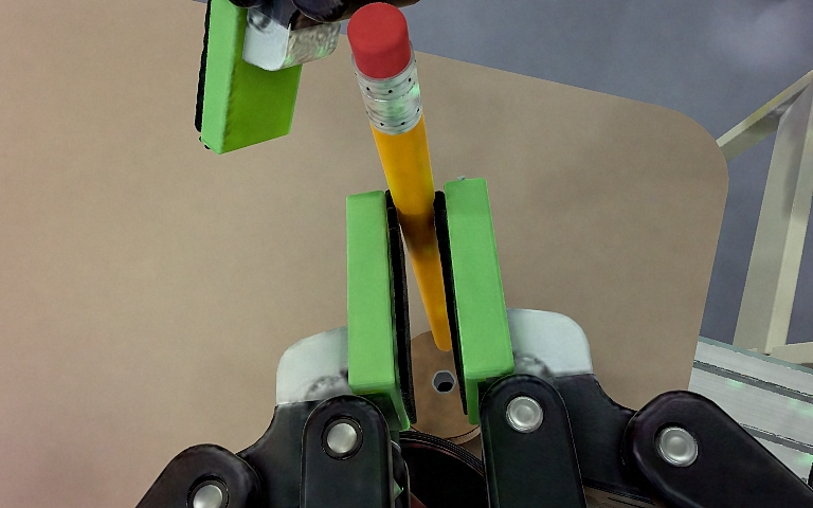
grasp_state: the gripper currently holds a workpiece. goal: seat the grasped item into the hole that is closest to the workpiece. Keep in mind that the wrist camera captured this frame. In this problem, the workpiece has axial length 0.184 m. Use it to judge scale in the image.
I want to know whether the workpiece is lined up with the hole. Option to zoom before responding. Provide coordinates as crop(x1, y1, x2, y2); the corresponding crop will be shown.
crop(390, 290, 510, 410)
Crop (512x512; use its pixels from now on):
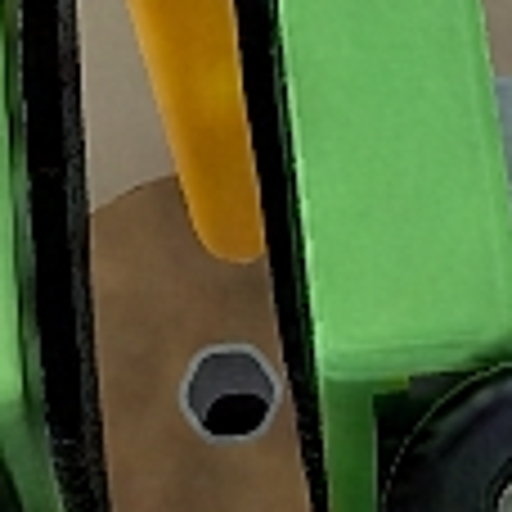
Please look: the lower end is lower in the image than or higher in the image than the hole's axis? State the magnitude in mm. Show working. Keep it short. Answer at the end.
Lower end at (246, 260), hole at (230, 393)
Gap along the axis ≈ 8.7 mm
Pushed straight in, it lands at (249, 279)
Its miss has a component of 113.9 px toward the top of the picture
Scale that way ≈ 10.8 px/mm
Offset = 113.9 / 10.8 = 10.5 mm
=> Higher, 10.5 mm
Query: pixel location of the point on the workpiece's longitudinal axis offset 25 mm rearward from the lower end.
(233, 201)
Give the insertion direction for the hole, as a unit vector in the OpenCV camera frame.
[0.10, 0.35, 0.93]
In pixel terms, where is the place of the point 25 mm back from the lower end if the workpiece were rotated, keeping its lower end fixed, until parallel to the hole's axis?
(235, 199)
